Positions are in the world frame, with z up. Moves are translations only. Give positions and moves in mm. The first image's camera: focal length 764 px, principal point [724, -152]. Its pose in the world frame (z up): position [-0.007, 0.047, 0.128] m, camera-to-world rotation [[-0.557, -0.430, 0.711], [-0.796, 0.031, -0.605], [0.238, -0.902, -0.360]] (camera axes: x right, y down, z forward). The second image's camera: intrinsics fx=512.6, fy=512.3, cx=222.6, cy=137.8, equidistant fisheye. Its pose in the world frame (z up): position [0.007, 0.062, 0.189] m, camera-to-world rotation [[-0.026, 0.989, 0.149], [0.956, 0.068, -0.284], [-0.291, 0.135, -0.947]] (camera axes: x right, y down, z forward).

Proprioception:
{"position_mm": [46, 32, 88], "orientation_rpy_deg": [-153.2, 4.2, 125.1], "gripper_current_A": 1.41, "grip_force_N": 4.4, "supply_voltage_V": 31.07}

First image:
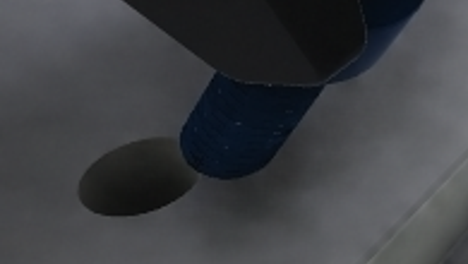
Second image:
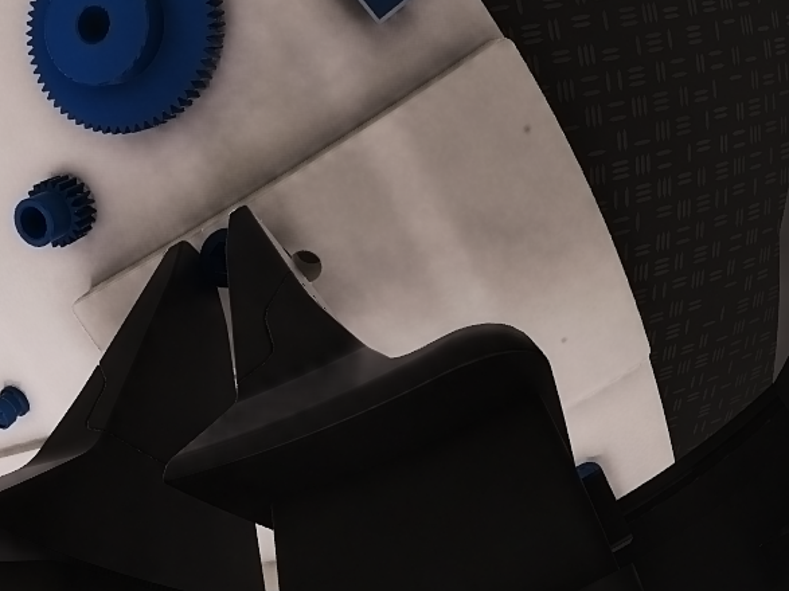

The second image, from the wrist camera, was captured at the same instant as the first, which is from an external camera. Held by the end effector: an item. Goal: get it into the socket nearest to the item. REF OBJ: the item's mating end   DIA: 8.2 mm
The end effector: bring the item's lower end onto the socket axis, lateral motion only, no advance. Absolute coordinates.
[48, 39, 88]

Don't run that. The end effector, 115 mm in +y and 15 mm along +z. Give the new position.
[46, 147, 103]
